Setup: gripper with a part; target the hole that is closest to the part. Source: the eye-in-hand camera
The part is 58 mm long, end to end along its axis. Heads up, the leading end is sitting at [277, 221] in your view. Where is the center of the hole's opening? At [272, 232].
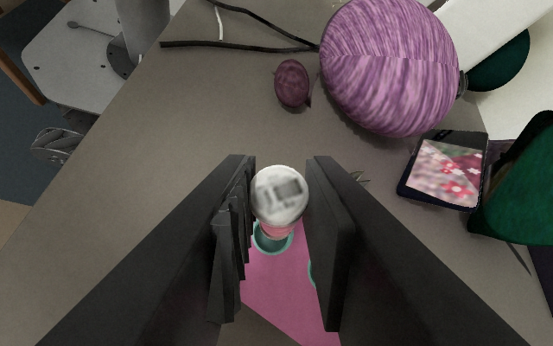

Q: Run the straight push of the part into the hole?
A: Not yet. Tilt the part's rear end 3° right, pivoting on its leading end. Shift the part 2 mm left and 6 mm down in the image. Then slide it straight in.

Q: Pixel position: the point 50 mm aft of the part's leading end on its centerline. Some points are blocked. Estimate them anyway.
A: [278, 199]

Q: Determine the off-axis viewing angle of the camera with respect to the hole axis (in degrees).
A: 5°

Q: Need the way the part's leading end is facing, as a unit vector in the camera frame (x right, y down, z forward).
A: [-0.01, 0.37, 0.93]

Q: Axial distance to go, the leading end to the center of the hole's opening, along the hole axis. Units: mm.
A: Hard to tell when looking along the axis: roughly 1 to 15 mm. A side view would help.

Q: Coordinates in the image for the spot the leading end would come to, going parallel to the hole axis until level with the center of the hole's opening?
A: [276, 222]

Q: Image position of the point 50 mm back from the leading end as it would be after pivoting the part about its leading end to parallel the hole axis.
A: [285, 203]
